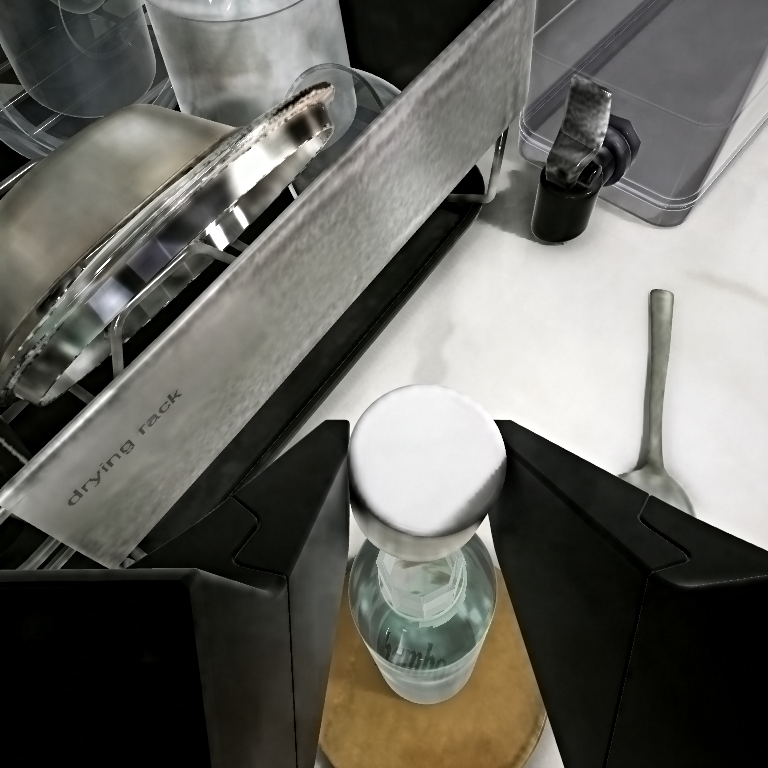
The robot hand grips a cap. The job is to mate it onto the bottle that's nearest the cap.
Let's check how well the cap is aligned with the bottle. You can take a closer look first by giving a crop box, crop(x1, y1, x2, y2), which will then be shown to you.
crop(250, 360, 520, 630)
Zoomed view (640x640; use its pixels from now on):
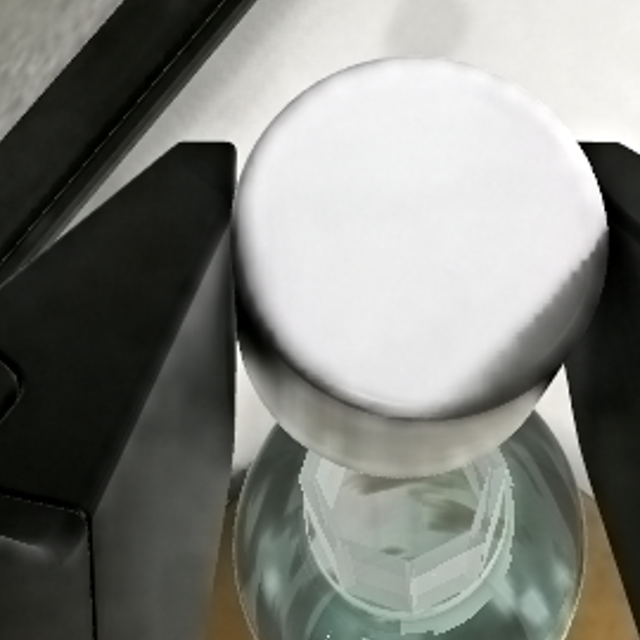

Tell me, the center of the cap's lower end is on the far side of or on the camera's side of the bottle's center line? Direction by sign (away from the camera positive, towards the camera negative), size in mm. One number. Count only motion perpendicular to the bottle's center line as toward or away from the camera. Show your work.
Leading end at (397, 313), bottle at (403, 471)
Gap along the axis ≈ 29.5 mm
Pushed straight on, it lands at (404, 429)
Its miss has a component of 41.8 px away from the camera
Scale that way ≈ 11.44 px/mm
Offset = 41.8 / 11.44 = 3.7 mm
Answer: 3.7

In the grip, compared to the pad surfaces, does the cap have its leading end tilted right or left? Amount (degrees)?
Right, 1°

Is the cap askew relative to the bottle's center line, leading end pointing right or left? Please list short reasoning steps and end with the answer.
Leading end at (397, 313)
20 mm back along its center line: (419, 229)
If it were straight, that would be at (390, 198)
The difference has a component of 26.6 px right
At about 16.79 px/mm, that's 26.6 / 16.79 = 1.6 mm
Its rear end leans asin(1.6 / 20) = 5° that way, so its leading end points left
Answer: Left

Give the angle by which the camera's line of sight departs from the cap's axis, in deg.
15°

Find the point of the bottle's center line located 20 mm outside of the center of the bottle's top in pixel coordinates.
(398, 403)

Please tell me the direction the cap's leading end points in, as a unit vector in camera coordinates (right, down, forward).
[-0.02, 0.40, 0.92]
